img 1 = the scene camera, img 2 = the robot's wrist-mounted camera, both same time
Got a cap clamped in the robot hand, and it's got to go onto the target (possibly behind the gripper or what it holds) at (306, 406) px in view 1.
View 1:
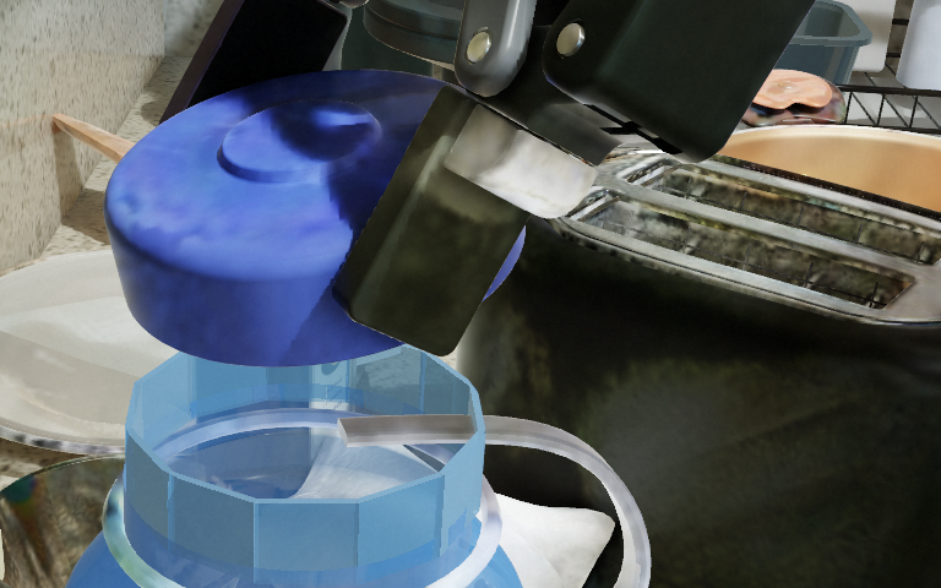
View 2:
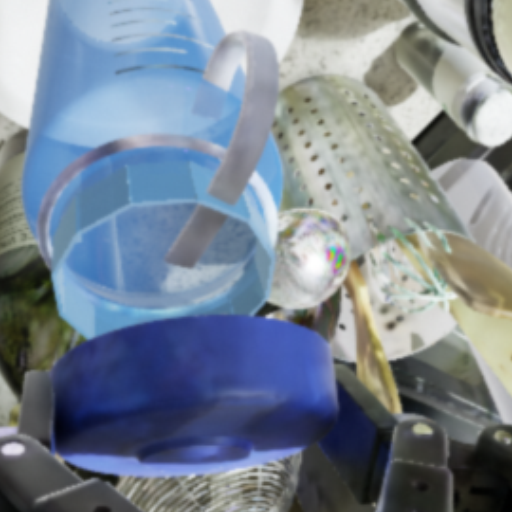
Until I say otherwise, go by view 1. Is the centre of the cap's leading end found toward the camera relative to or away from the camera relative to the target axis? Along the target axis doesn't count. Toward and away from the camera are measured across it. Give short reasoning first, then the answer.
View 1: leading end at [327, 252], target at [306, 406]
View 2: leading end at [192, 373], target at [164, 287]
Let g be the gap along the axis, d the offset away from view 1's camera, and s the offset to the right in view 1
s ≈ 3.2 mm
In view 1 it looks 26.9 mm out along the axis: 0.87 g + 0.49 d = 26.9
In view 2 it looks 23.0 mm out along the axis: 0.73 g - 0.4 d - 0.56 s = 23.0
Solving: g = 32.5 mm, d = -2.7 mm
=> Toward
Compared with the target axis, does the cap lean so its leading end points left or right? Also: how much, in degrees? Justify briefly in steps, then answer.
Leading end at [327, 252]
20 mm back along its center line: [302, 151]
If it were straight, that would be at [330, 144]
The difference has a component of 27.4 px left
At about 5.94 px/mm, that's 27.4 / 5.94 = 4.6 mm
Its back end leans asin(4.6 / 20) = 13° that way, so its leading end points right
=> Right, 13°
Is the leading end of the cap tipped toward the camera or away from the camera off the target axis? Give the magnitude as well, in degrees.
Away, 6°
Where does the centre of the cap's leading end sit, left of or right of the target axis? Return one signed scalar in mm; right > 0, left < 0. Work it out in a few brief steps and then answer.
Leading end at [327, 252], target at [306, 406]
Gap along the axis ≈ 32.5 mm
Pushed straight on, it lands at [323, 413]
Its miss has a component of 17.5 px right
Scale that way ≈ 5.43 px/mm
Offset = 17.5 / 5.43 = 3.2 mm
=> 3.2
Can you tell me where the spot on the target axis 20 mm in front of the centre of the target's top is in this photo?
[308, 309]
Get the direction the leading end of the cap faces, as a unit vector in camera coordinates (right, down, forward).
[0.16, 0.84, 0.52]
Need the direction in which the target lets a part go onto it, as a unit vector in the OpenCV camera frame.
[-0.06, 0.90, 0.43]
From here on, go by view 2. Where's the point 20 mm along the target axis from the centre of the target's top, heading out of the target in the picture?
[171, 340]
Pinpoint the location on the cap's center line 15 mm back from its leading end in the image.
[196, 428]
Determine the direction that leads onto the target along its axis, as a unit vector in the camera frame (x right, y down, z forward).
[-0.03, -0.74, 0.68]
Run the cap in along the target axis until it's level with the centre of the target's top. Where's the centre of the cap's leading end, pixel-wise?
[177, 282]
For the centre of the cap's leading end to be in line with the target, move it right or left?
Left
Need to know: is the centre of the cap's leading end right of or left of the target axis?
Right
